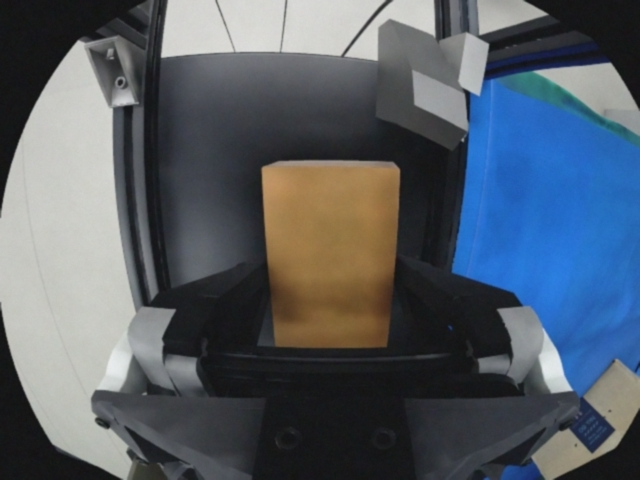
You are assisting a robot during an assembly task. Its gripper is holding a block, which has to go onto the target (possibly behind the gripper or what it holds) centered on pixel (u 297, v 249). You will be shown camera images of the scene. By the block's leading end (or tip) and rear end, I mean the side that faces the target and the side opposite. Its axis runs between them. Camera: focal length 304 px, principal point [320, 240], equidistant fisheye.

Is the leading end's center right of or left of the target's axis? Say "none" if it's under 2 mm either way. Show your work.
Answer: Leading end at [335, 253], target at [297, 249]
Gap along the axis ≈ 7.8 mm
Pushed straight on, it lands at [333, 248]
Its miss has a component of 34.7 px right
Scale that way ≈ 1.7 px/mm
Offset = 34.7 / 1.7 = 20.4 mm
=> Right

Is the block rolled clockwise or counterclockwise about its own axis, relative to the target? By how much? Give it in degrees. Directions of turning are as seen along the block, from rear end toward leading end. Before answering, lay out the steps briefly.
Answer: Across its leading end, its midline runs from [281, 252] to [388, 253]
Matched to the target, that would run from [281, 250] to [388, 255]
So it's rolled about 3° counterclockwise
=> 3 deg counterclockwise

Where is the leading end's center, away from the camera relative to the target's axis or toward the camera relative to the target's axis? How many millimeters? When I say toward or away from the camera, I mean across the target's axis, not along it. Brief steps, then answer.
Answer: Leading end at [335, 253], target at [297, 249]
Gap along the axis ≈ 7.8 mm
Pushed straight on, it lands at [333, 248]
Its miss has a component of 9.7 px away from the camera
Scale that way ≈ 1.59 px/mm
Offset = 9.7 / 1.59 = 6.1 mm
=> 6.1 mm away

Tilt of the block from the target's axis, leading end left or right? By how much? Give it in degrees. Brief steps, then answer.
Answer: Leading end at [335, 253]
20 mm back along its center line: [335, 267]
If it were straight, that would be at [341, 266]
The difference has a component of 5.8 px left
At about 1.96 px/mm, that's 5.8 / 1.96 = 3.0 mm
Its rear end leans asin(3.0 / 20) = 9° that way, so its leading end points right
=> 9 deg right
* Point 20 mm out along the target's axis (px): [298, 262]
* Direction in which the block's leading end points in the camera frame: [0.03, -0.32, 0.95]
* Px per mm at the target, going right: 1.7
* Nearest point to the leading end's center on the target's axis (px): [297, 254]
